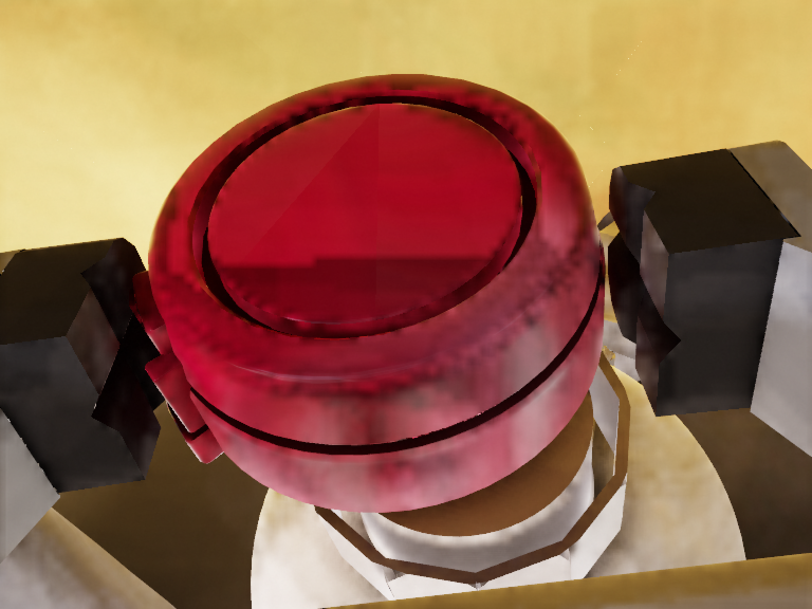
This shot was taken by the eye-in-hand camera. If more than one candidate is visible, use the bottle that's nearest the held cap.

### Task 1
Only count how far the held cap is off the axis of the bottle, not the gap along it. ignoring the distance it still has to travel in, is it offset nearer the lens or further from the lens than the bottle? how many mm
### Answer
further from the lens, 3.4 mm
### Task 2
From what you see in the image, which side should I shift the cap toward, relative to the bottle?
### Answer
The right
